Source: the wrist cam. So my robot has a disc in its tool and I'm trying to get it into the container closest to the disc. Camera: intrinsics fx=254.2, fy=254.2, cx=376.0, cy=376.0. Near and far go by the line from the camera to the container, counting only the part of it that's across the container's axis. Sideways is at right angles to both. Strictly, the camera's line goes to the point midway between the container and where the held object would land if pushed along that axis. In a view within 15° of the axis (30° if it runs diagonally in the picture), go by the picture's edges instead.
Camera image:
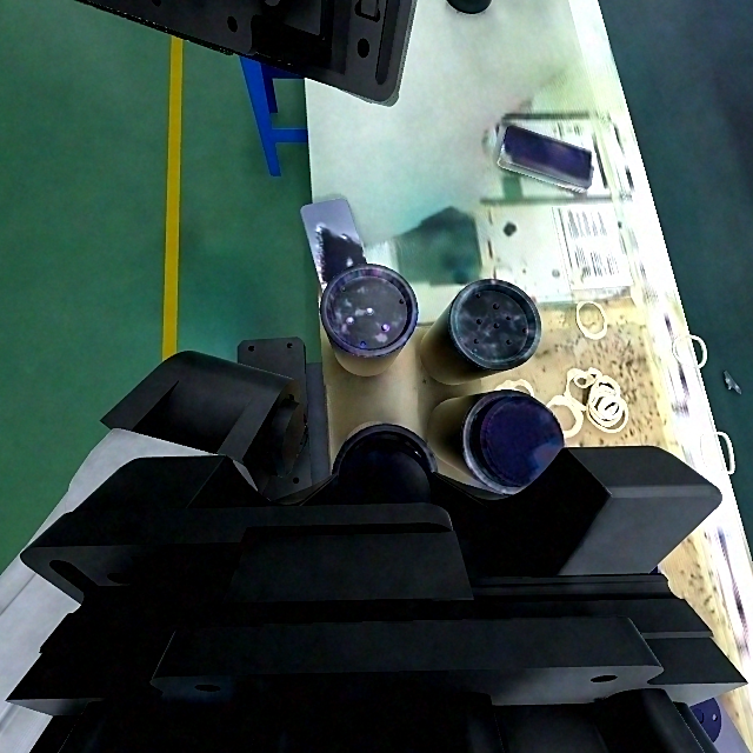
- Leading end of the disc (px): (385, 485)
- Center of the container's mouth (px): (385, 479)
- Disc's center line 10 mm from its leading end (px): (385, 490)
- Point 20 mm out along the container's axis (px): (389, 487)
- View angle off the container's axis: 15°
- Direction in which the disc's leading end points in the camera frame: [0.00, 0.12, 0.99]
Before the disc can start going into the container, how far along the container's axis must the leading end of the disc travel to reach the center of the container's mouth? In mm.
Hard to tell when looking along the axis: probably 0 to 8 mm. A look from the side would help.
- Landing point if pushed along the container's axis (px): (384, 483)
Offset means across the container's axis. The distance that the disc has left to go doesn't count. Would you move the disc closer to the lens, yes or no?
Yes
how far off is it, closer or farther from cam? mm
farther, 2 mm
